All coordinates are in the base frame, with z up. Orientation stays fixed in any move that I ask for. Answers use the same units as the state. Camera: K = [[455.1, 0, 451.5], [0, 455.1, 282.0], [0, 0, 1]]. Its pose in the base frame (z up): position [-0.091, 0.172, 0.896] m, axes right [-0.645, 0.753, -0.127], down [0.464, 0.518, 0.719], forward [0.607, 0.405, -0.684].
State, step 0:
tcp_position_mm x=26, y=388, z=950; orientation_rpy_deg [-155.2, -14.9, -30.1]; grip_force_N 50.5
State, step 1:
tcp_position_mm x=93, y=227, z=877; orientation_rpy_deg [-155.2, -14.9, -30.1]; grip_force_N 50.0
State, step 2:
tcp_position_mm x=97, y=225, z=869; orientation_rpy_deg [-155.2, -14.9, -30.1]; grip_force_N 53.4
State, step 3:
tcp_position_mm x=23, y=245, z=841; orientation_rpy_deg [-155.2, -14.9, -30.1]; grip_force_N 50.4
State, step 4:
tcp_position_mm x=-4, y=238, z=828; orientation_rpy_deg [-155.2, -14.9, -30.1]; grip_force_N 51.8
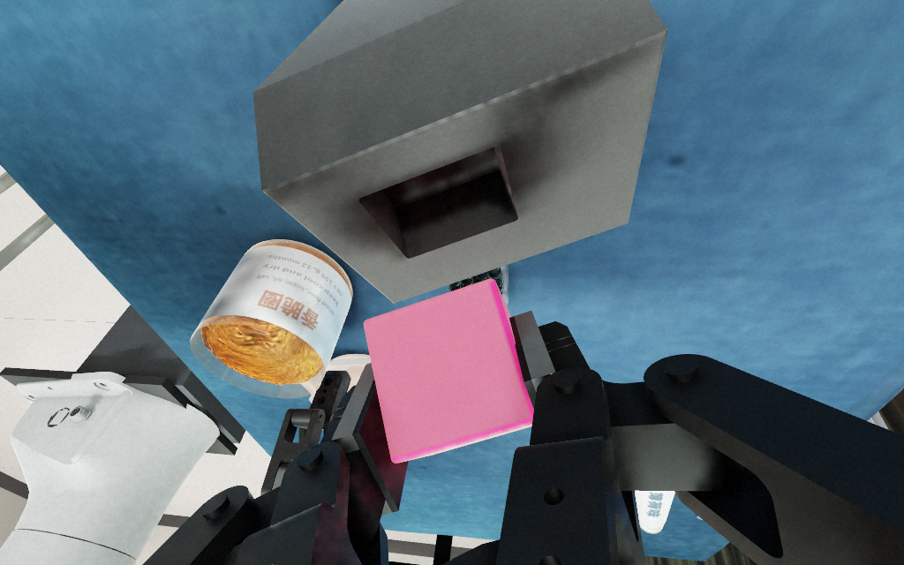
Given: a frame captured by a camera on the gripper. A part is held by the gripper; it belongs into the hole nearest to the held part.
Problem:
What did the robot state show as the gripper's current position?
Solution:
x=-4, y=238, z=828
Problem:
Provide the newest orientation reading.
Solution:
[-155.2, -14.9, -30.1]
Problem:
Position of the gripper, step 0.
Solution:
x=26, y=388, z=950
